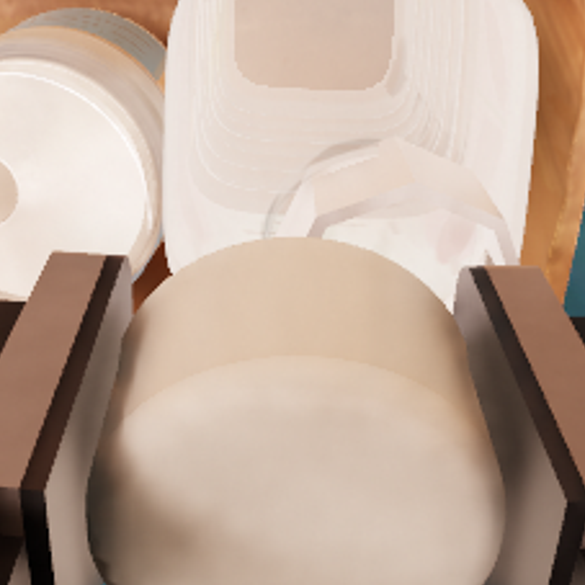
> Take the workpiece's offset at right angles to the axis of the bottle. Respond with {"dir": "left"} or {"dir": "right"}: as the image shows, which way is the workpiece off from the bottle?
{"dir": "left"}
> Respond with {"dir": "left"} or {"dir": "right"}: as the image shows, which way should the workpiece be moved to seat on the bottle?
{"dir": "right"}
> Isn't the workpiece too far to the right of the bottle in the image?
No
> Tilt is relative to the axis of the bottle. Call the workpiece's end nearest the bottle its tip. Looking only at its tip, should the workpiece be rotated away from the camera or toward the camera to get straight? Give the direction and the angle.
Away from the camera, 4°
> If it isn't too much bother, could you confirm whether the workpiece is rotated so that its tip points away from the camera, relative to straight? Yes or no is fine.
No
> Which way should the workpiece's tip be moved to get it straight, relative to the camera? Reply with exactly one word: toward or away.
away
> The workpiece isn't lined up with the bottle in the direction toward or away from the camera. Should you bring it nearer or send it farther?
Nearer
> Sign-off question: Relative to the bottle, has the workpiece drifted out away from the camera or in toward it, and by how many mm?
Out away from the camera, 2 mm
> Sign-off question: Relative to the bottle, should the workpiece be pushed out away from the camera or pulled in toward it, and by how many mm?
In toward the camera, 2 mm
